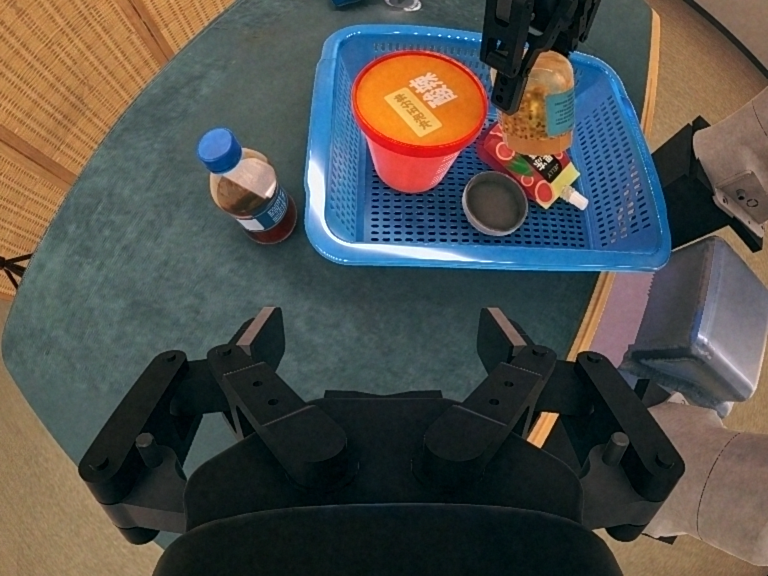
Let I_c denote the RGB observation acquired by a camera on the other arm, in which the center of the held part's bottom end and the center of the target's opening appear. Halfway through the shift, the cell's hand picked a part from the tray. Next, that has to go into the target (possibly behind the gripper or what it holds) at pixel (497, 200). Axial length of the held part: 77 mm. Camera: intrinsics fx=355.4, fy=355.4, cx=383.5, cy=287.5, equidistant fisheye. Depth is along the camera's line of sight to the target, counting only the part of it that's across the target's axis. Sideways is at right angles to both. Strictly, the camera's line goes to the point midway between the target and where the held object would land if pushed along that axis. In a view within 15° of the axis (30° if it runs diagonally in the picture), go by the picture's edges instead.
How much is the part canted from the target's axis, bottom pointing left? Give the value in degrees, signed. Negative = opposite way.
-32

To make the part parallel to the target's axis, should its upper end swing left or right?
Right

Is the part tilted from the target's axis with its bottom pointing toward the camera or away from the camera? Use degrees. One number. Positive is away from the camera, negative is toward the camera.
-14

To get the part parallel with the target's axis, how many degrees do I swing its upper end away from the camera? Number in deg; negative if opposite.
-14

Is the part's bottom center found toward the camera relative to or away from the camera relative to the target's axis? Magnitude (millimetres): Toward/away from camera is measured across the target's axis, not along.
Away, 31 mm

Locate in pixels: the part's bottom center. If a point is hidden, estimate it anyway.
(537, 138)

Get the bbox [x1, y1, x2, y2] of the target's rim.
[467, 173, 525, 229]

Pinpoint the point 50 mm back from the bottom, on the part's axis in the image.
(533, 85)

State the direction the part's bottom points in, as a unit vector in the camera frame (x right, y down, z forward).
[0.29, 0.63, 0.72]

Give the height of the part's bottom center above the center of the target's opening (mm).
80 mm

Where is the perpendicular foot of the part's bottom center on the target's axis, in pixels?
(525, 162)

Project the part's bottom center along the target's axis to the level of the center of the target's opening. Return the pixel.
(509, 179)
